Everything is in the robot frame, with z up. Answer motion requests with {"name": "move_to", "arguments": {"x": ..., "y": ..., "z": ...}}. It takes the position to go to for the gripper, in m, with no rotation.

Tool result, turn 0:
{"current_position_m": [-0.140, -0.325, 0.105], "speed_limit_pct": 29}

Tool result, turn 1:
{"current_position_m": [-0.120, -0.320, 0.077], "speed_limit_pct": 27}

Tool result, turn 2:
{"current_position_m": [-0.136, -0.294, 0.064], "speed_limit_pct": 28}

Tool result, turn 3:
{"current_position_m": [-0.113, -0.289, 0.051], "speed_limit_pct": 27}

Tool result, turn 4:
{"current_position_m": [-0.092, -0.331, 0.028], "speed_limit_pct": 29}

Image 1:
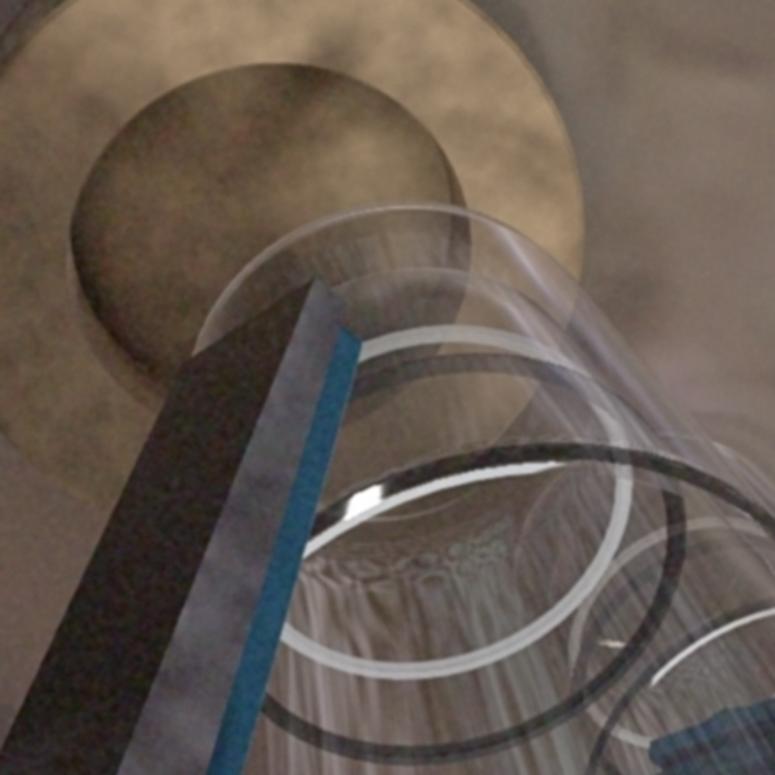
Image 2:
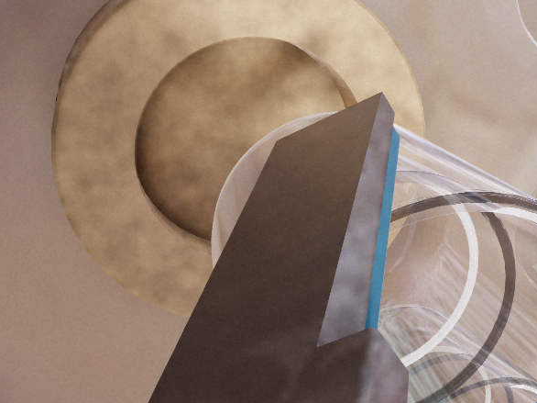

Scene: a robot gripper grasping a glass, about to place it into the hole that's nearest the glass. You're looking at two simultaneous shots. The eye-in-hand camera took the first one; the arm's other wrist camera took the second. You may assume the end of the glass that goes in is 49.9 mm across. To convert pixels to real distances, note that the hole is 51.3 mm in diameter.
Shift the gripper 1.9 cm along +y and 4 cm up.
{"name": "move_to", "arguments": {"x": -0.092, "y": -0.312, "z": 0.068}}
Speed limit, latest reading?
29%
